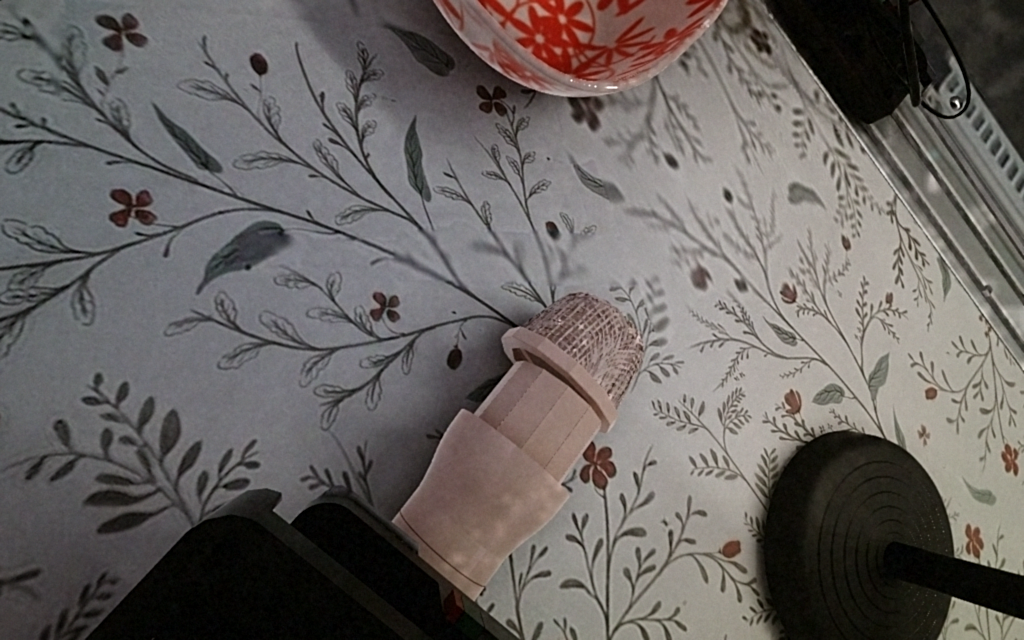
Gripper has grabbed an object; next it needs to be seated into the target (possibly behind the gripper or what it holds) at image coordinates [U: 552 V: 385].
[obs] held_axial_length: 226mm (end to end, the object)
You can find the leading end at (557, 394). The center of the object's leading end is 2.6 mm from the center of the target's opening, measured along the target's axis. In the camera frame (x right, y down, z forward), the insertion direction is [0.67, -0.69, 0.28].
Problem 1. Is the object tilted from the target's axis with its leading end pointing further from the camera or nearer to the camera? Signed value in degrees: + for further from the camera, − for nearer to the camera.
0

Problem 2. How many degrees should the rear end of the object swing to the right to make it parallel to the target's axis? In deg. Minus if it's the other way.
-4

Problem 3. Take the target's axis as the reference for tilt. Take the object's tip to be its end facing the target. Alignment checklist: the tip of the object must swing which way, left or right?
right

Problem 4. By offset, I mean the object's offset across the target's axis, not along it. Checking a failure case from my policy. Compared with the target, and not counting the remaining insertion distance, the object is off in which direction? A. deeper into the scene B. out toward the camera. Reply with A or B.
B
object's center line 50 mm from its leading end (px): (465, 516)
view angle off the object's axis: 77°
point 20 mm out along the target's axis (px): (516, 427)
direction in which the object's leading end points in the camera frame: [0.62, -0.73, 0.29]
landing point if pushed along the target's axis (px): (562, 389)
